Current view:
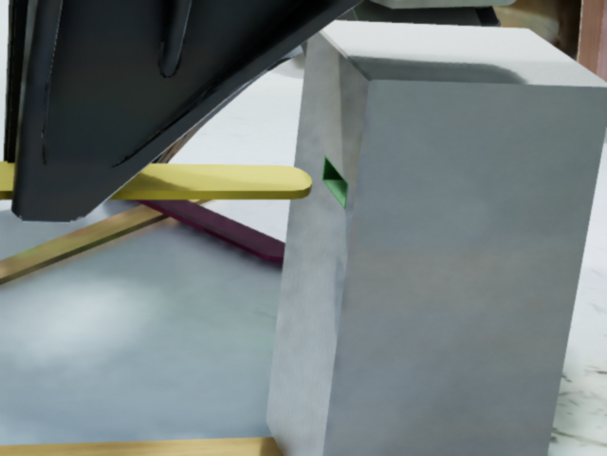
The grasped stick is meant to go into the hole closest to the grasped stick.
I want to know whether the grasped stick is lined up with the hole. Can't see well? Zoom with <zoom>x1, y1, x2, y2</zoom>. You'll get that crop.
<zoom>90, 0, 430, 340</zoom>
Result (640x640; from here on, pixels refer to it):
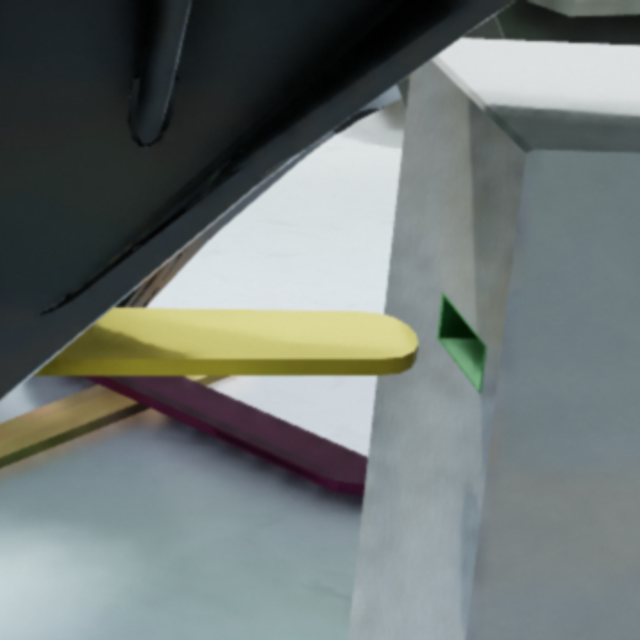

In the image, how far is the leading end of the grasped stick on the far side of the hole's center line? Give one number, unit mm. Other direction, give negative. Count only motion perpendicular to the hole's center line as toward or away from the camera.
0.0

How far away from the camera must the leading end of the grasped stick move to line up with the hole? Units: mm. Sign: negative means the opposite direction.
0.0

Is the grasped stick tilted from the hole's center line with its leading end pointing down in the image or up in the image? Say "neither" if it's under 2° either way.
neither

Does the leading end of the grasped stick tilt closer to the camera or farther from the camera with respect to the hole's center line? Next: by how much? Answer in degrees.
Farther, 1°

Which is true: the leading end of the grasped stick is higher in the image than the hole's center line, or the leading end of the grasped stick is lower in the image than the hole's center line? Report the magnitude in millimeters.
Lower, 0.1 mm
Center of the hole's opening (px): (461, 342)
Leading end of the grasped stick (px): (414, 342)
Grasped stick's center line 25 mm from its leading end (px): (170, 340)
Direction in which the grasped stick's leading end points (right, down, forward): [0.96, 0.00, 0.29]
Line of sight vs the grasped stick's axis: 73°
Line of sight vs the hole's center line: 73°
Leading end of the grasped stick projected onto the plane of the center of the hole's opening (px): (461, 342)
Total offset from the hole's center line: 0.1 mm
